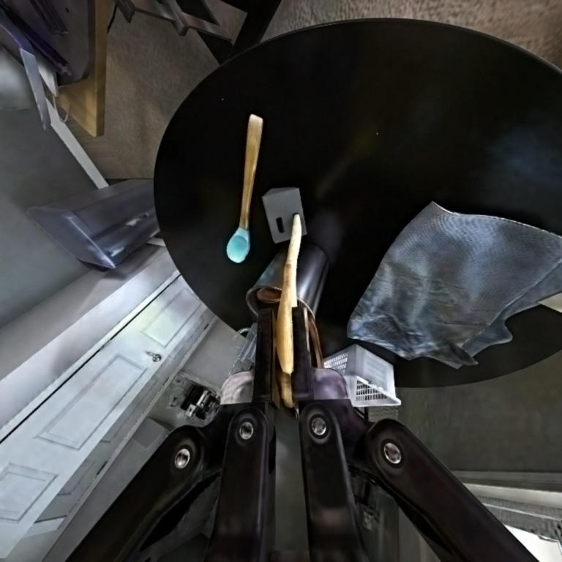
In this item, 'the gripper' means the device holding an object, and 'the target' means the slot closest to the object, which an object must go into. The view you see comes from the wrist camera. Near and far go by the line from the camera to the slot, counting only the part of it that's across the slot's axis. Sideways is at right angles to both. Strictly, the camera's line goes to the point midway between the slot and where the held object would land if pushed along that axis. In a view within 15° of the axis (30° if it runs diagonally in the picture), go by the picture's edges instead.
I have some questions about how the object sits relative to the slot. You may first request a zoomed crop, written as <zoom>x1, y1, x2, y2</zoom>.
<zoom>270, 180, 370, 280</zoom>
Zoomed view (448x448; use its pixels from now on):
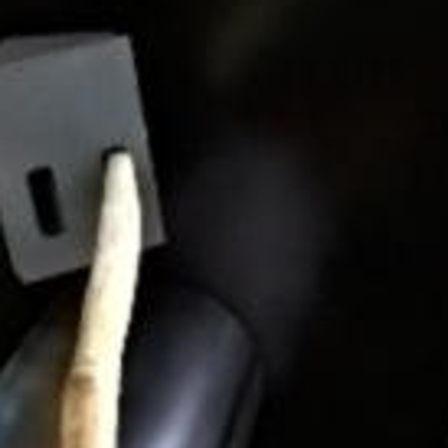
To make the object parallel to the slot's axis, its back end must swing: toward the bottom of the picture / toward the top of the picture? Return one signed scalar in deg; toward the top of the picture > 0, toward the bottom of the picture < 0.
12
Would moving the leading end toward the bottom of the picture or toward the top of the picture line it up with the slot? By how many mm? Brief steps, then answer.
Leading end at x=124, y=185, slot at x=119, y=182
Gap along the axis ≈ 8.5 mm
Pushed straight in, it lands at x=118, y=183
Its miss has a component of 1.2 px toward the bottom of the picture
Scale that way ≈ 2.61 px/mm
Offset = 1.2 / 2.61 = 0.5 mm
=> Up, 0.5 mm
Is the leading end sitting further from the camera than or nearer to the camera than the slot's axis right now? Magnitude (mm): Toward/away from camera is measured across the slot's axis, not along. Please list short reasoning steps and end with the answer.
Leading end at x=124, y=185, slot at x=119, y=182
Gap along the axis ≈ 8.5 mm
Pushed straight in, it lands at x=118, y=183
Its miss has a component of 0.6 px nearer to the camera
Scale that way ≈ 2.39 px/mm
Offset = 0.6 / 2.39 = 0.3 mm
=> Nearer, 0.3 mm
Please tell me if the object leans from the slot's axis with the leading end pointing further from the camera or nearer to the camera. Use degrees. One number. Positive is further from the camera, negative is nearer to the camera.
11
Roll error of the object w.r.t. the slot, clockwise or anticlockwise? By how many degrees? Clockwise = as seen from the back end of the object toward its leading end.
0°
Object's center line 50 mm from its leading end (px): x=120, y=221
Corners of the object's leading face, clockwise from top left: x=107, y=154, x=128, y=149, x=140, y=216, x=119, y=220
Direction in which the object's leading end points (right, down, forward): [0.10, -0.51, 0.85]
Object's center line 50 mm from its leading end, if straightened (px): x=160, y=205
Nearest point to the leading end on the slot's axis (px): x=125, y=185
